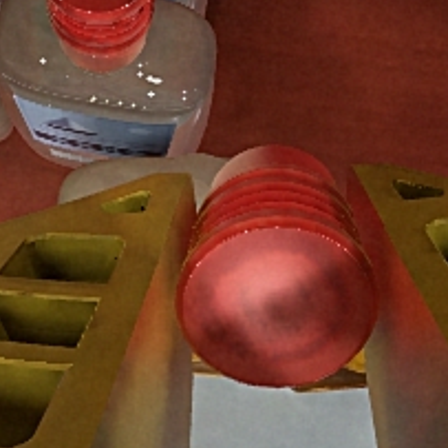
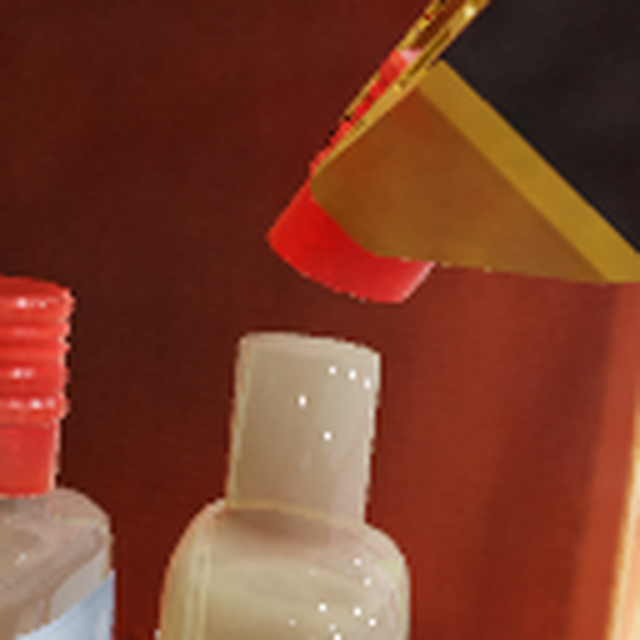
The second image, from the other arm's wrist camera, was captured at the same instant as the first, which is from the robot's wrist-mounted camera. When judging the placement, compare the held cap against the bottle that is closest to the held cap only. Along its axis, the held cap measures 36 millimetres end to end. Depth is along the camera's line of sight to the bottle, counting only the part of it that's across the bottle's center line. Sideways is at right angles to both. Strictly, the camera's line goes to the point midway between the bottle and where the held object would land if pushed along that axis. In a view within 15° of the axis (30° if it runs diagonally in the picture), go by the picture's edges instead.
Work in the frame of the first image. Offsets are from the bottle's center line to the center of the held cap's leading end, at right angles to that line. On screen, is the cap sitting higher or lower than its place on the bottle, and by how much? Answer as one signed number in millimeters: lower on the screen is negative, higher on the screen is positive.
-1.3 mm
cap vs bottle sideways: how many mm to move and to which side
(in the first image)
10.5 mm, left
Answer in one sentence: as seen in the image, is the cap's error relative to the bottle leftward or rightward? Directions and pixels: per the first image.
Its error is rightward.
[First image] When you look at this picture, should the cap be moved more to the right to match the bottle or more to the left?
left
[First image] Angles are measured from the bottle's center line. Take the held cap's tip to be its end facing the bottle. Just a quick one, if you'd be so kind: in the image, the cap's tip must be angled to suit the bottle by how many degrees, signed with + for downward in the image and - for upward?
+25.2°
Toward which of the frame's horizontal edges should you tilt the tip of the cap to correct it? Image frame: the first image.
Toward the bottom edge
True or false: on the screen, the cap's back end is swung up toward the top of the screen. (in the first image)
False
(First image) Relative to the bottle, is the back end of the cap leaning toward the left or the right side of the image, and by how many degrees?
Toward the left side, 10.3 degrees
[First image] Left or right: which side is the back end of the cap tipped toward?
Left
